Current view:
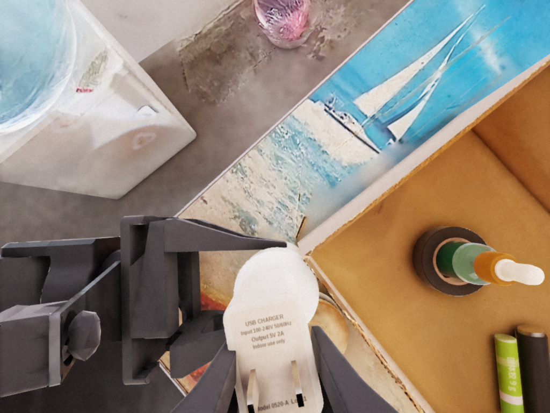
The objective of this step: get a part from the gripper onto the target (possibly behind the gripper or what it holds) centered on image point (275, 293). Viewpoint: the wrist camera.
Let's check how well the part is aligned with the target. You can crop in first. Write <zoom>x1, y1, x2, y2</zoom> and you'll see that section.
<zoom>120, 153, 380, 413</zoom>
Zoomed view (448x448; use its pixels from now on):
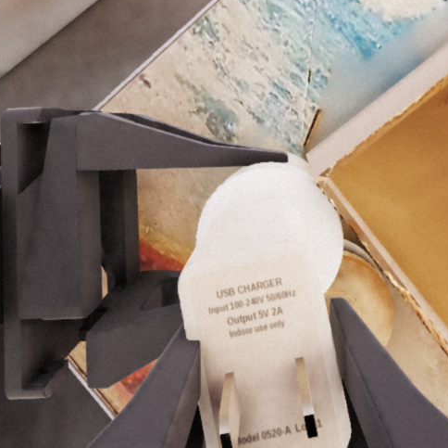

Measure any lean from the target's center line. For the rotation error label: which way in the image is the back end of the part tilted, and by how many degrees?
Right, 3°

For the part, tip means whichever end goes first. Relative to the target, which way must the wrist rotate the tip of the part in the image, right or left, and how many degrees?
Right, 3 degrees

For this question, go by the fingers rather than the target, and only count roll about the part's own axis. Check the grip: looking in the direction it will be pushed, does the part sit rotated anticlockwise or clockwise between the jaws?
It sits rotated anticlockwise between the jaws.

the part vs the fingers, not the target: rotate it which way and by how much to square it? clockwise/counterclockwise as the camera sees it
clockwise, 10°

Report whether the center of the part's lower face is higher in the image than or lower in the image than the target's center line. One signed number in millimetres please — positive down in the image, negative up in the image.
2.3

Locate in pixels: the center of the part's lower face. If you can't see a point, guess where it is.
[263, 275]

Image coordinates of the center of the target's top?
[268, 242]

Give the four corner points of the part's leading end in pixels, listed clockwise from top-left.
[205, 215], [294, 196], [322, 336], [231, 355]

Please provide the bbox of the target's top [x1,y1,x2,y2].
[196, 168, 341, 318]

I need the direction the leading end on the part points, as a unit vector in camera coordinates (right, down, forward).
[-0.01, 0.08, 1.00]

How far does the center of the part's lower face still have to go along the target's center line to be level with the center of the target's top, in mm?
Hard to tell from nearly end-on: probably 21 to 38 mm. A side view would settle it.

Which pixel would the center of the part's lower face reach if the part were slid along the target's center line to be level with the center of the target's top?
[268, 249]

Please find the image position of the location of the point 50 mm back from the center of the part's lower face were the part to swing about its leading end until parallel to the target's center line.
[247, 367]
